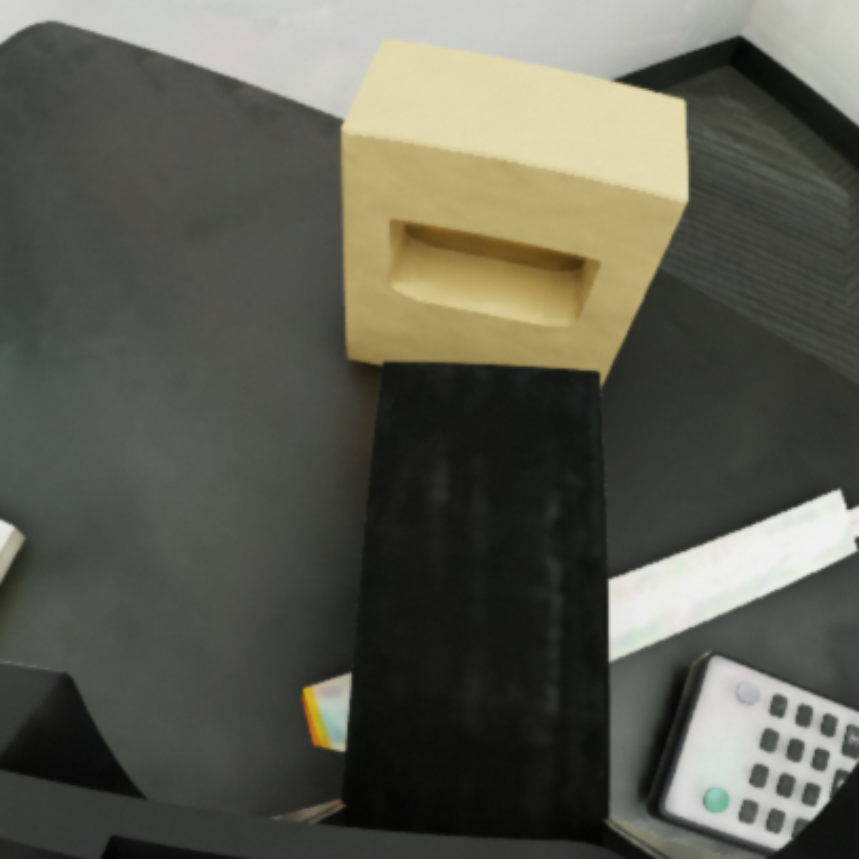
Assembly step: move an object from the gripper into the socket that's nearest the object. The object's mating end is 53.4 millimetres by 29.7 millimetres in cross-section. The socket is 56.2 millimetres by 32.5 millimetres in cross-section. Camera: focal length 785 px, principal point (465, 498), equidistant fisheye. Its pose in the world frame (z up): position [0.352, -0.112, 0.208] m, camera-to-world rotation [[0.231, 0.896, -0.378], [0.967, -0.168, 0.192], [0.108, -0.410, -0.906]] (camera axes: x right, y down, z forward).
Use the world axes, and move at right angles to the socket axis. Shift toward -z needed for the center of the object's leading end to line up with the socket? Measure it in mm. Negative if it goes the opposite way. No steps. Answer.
-6.5
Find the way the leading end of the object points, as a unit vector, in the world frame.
[-0.96, 0.28, -0.01]
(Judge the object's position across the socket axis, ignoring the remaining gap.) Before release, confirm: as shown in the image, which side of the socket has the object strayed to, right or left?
Right
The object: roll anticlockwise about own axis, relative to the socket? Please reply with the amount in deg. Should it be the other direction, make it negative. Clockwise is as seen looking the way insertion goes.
7
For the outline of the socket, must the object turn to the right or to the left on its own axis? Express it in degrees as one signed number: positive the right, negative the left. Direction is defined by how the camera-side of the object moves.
7
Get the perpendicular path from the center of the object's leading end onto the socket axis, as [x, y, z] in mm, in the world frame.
[-2.6, -6.0, 6.5]
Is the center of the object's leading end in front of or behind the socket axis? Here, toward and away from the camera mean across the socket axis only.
Behind
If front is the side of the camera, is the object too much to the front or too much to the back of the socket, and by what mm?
Too much to the back, 6.6 mm.
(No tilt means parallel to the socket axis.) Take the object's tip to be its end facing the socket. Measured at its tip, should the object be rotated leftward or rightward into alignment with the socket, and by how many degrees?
Rightward, 7°
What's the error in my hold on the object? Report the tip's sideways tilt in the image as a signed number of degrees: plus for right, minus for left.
-7°
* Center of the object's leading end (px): (490, 395)
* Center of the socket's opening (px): (488, 277)
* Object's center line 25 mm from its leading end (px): (486, 481)
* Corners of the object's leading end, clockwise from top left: (381, 358), (600, 366), (586, 428), (392, 420)
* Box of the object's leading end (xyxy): [381, 358, 600, 428]
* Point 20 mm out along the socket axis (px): (476, 333)
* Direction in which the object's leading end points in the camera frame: [0.05, -0.90, 0.43]
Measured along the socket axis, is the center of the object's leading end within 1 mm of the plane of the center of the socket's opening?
No
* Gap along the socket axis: 33.7 mm
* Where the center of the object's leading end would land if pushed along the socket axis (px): (508, 296)
